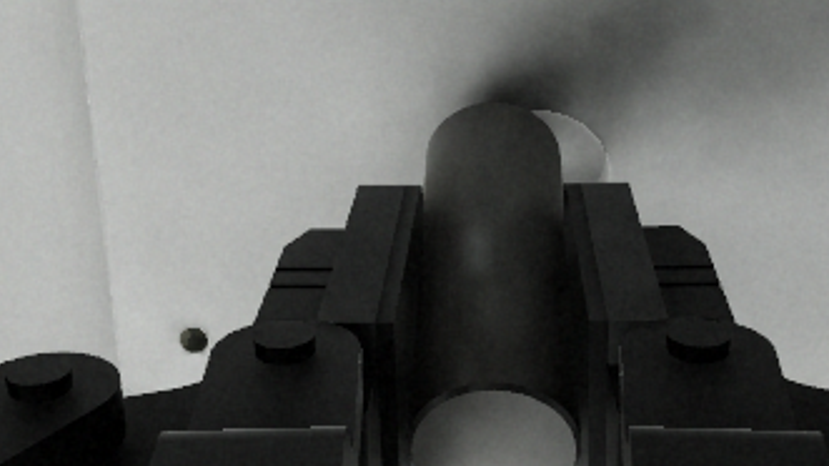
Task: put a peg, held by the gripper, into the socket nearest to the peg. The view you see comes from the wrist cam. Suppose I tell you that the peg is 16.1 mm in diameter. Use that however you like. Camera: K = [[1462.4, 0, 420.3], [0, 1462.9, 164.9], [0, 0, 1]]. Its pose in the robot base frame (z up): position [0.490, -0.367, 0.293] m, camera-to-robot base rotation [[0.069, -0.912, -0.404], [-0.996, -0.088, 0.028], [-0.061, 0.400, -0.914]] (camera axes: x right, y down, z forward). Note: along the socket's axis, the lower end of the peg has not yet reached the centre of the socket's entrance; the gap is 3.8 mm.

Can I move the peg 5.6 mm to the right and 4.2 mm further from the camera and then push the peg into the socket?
Not yet. Swing the peg's back end 10° nearer to the camera, pivoting on its leading end. Then make that move, and push it straight in.

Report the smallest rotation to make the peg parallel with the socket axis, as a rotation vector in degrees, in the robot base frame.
[-2, 10, 0]

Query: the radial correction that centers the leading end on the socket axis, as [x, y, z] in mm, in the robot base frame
[-3.7, -6.0, 0.0]

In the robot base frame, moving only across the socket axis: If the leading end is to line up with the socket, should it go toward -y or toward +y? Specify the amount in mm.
6.0 mm -y

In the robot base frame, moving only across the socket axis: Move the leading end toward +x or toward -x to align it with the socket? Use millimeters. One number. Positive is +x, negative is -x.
-3.7
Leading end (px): (493, 157)
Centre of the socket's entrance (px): (539, 177)
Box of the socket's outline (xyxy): [469, 112, 609, 239]
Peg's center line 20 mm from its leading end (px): (493, 258)
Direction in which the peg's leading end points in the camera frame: [0.04, -0.55, 0.83]
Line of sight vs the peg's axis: 33°
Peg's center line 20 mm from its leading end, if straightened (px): (490, 231)
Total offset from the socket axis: 7.0 mm
